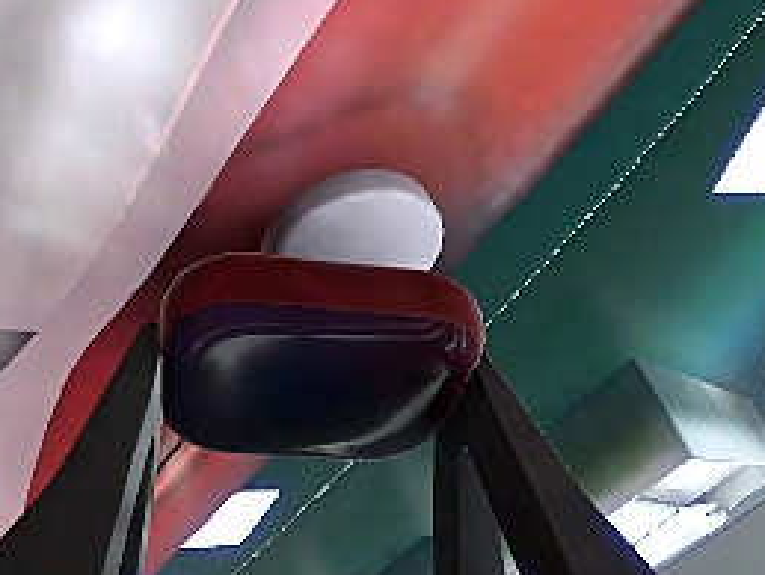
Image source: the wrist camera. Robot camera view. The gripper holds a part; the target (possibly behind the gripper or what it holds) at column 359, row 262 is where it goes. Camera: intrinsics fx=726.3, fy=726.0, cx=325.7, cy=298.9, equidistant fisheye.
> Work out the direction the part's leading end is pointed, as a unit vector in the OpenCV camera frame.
[-0.04, -0.77, 0.64]

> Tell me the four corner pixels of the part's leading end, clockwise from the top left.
(180, 237), (478, 267), (408, 406), (175, 390)

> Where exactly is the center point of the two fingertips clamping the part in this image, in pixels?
(309, 358)

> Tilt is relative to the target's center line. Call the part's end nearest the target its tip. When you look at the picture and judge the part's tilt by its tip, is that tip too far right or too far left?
The tip is too far right.

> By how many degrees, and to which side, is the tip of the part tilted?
14° to the right

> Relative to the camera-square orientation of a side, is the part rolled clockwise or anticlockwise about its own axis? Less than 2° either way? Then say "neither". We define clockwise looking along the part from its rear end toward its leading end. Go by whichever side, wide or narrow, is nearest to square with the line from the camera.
Clockwise

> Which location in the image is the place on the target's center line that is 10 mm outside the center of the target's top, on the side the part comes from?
(380, 309)

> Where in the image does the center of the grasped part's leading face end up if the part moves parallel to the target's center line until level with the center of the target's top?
(291, 278)

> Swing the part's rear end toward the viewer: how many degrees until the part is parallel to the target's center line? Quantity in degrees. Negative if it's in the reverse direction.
-5

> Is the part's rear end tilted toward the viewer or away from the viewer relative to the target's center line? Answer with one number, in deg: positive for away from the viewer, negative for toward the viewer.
-5

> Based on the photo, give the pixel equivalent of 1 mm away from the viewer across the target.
3.9

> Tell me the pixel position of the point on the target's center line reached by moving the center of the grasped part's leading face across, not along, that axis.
(383, 316)

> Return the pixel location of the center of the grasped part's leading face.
(312, 335)

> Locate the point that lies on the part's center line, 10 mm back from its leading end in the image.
(313, 392)
